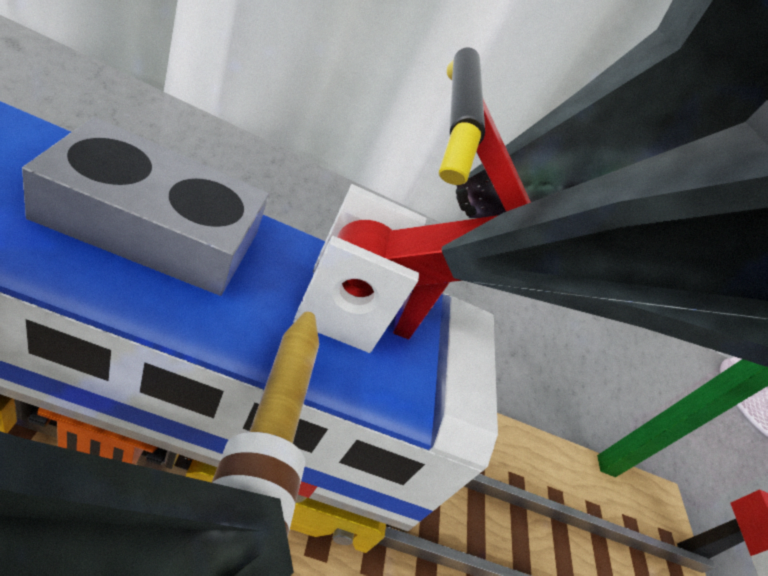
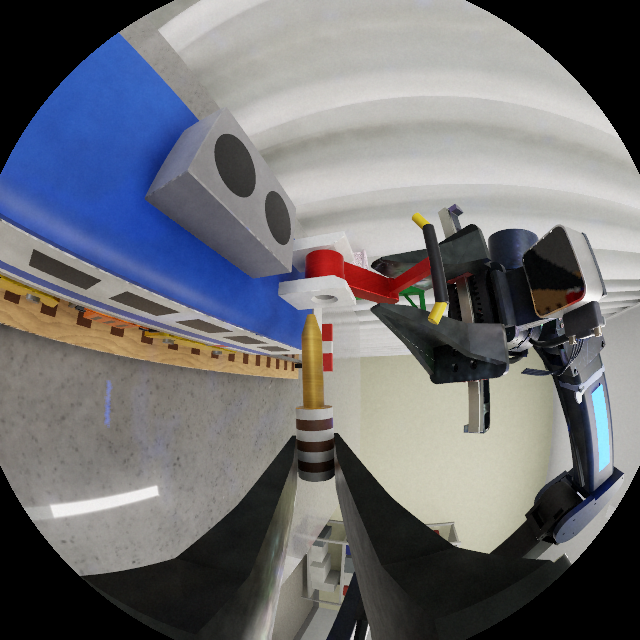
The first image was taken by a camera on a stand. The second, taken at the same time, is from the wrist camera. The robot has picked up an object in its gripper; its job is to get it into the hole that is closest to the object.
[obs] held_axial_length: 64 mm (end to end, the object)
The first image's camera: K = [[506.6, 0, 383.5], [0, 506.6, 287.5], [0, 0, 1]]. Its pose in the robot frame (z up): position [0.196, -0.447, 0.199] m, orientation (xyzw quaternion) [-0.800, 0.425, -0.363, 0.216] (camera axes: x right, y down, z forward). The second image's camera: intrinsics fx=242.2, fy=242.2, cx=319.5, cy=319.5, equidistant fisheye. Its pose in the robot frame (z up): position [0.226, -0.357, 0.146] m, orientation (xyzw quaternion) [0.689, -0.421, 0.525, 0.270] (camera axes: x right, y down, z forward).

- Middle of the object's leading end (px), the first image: (308, 316)
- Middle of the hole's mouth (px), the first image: (356, 295)
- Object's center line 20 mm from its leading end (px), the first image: (287, 385)
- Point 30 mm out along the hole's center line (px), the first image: (327, 398)
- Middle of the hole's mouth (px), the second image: (324, 299)
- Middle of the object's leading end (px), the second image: (311, 315)
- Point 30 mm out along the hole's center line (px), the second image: (322, 369)
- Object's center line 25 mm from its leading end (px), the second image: (312, 379)
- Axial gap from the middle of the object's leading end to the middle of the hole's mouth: 9.5 mm
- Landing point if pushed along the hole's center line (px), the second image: (312, 292)
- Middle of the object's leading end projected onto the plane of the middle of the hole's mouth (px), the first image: (318, 288)
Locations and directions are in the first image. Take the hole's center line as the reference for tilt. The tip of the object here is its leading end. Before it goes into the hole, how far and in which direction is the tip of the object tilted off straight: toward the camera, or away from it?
3° away from the camera
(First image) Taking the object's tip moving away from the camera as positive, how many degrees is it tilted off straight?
3°
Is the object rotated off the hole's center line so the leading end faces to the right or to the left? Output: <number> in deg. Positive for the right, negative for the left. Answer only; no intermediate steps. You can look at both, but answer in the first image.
-2
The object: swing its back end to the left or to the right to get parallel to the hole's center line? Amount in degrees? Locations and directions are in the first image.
2 deg left
